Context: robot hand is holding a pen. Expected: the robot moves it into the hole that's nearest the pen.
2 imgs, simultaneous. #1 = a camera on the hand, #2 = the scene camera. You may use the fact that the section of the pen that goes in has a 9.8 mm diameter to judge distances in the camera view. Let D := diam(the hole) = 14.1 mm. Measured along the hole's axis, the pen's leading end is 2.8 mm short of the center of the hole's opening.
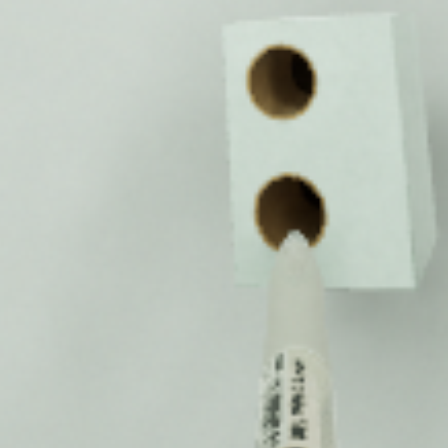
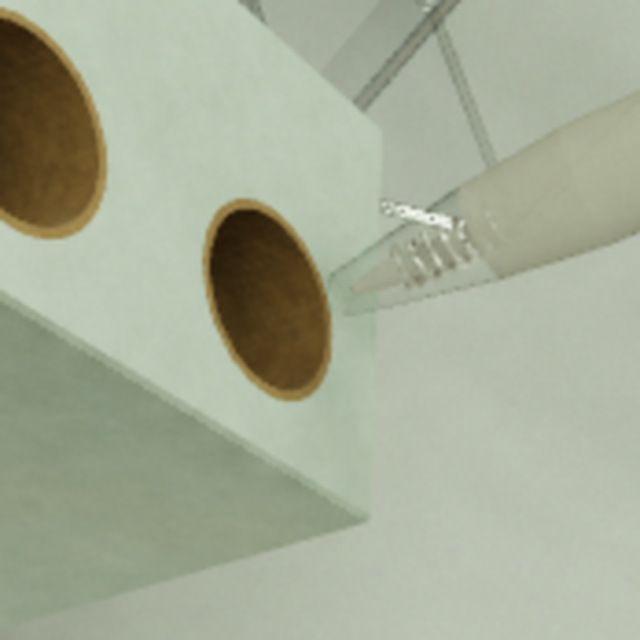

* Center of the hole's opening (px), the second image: (270, 299)
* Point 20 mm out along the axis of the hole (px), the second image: (504, 220)
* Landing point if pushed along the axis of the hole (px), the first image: (298, 237)
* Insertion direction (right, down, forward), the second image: [-0.91, 0.30, 0.29]

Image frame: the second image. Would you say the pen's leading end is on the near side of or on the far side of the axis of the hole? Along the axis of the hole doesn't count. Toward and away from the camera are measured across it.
Far side

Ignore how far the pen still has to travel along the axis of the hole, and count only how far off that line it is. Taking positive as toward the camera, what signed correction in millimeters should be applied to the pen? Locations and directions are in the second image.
+4.4 mm
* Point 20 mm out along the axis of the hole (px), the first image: (265, 236)
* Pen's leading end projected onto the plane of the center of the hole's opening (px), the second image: (306, 306)
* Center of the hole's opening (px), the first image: (289, 213)

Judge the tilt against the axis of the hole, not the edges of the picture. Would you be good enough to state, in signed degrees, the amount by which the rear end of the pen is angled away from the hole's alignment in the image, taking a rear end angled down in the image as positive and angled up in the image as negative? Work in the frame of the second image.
-5°

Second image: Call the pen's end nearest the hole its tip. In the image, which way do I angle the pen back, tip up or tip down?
Tip up
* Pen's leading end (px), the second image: (337, 296)
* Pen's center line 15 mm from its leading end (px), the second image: (515, 217)
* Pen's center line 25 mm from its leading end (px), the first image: (296, 293)

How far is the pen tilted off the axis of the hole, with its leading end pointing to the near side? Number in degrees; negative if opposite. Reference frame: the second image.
14
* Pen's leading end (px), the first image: (295, 240)

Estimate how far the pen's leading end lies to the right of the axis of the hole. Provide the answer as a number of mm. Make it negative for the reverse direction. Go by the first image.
1.8

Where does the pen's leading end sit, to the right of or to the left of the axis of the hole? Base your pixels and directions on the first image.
Right
